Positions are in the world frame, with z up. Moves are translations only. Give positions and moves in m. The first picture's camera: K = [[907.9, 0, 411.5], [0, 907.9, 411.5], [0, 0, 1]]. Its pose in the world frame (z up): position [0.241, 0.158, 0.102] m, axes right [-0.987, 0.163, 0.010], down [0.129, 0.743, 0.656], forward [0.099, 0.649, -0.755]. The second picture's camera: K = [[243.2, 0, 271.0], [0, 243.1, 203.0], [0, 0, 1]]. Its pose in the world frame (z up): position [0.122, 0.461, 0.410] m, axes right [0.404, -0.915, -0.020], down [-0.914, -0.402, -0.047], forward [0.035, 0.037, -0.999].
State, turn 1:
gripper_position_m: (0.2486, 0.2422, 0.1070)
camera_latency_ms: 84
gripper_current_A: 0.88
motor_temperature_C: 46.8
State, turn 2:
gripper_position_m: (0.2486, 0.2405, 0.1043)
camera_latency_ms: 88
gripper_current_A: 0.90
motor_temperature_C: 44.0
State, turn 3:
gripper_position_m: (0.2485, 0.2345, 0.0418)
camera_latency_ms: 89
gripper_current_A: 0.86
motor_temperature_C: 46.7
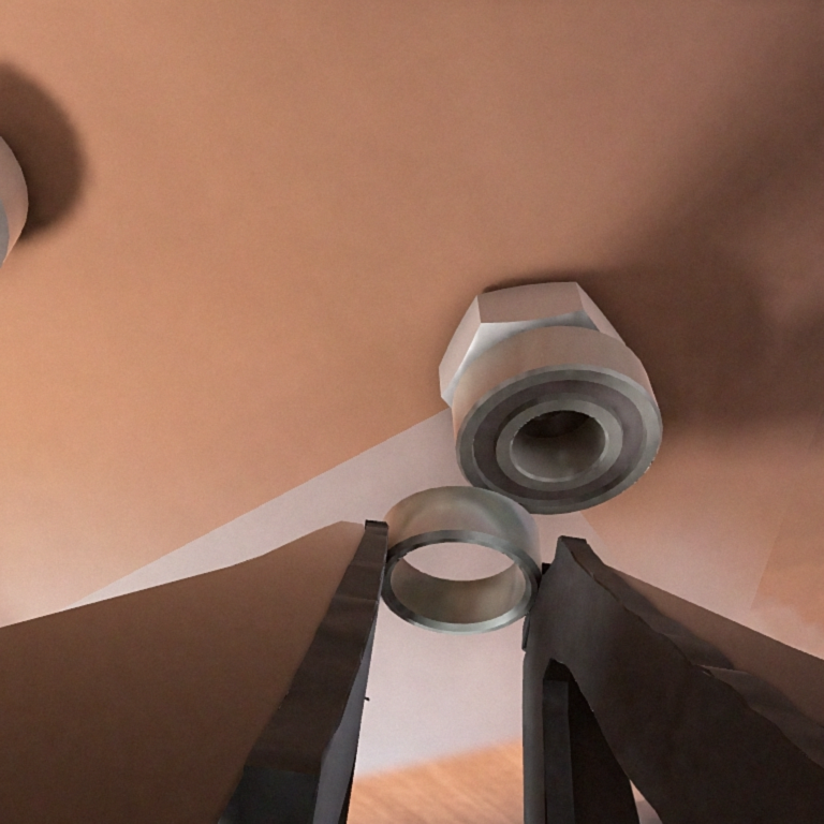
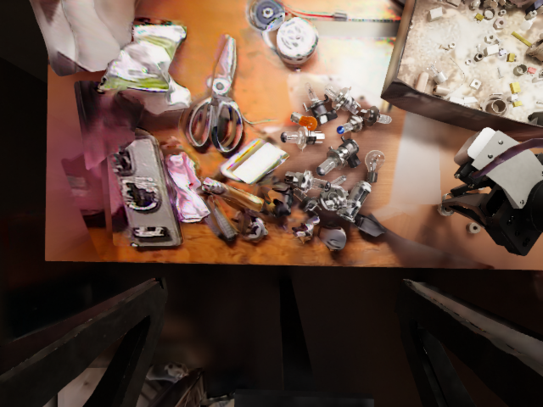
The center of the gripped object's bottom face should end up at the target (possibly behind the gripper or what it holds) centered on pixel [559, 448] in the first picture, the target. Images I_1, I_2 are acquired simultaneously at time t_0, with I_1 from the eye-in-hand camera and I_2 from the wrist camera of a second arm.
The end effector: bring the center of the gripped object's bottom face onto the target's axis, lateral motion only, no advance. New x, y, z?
(0.2368, 0.2259, 0.0418)

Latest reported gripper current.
0.86 A

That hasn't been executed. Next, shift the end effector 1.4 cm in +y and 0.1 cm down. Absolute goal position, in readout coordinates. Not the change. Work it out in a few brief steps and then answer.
Now at (0.2485, 0.2345, 0.0418)
Move by (0.0000, 0.0140, -0.0010)
x: 0.2485 + 0.0000 = 0.2485
y: 0.2345 + 0.0140 = 0.2485
z: 0.0418 - 0.0010 = 0.0408
So: (0.2485, 0.2485, 0.0408)
